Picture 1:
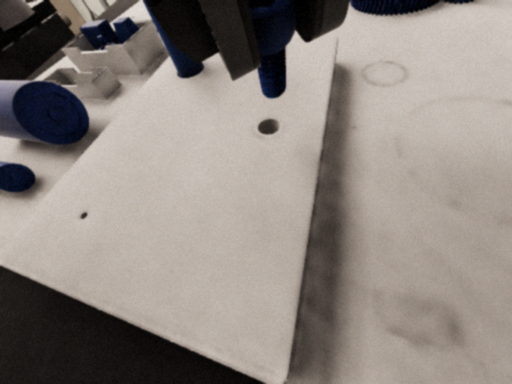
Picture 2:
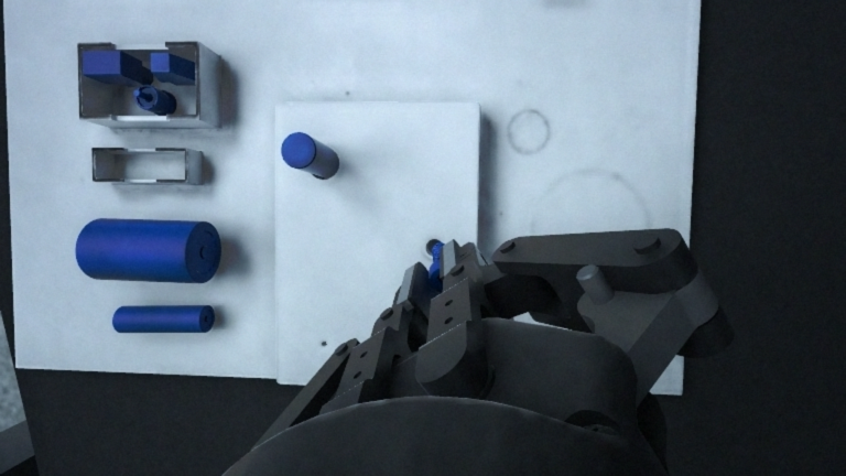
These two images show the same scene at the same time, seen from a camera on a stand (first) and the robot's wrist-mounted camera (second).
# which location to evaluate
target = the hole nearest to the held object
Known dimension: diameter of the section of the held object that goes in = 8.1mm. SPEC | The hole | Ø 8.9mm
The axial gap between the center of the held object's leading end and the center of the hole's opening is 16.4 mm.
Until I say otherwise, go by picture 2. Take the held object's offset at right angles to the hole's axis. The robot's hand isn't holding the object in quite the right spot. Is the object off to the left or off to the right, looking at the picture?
It's off to the right.
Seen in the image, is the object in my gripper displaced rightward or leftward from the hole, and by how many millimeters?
Rightward, 3.4 mm
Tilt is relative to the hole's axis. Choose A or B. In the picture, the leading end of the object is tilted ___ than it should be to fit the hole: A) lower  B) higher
B
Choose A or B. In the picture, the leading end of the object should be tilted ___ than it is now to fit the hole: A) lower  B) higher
A
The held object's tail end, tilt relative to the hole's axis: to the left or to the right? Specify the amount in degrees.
5 degrees right
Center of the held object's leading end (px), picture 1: [273, 88]
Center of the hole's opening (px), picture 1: [268, 126]
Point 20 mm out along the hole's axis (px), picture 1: [262, 77]
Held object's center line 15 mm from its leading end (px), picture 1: [269, 49]
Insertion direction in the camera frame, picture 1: [0.16, 0.50, 0.85]
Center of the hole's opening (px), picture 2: [434, 247]
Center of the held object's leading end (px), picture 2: [440, 250]
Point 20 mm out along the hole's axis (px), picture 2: [433, 251]
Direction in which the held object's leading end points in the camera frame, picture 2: [-0.02, -0.43, 0.90]
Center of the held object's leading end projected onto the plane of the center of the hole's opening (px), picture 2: [441, 247]
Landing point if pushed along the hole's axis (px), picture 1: [277, 126]
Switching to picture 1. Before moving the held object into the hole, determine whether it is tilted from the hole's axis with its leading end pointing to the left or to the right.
Right
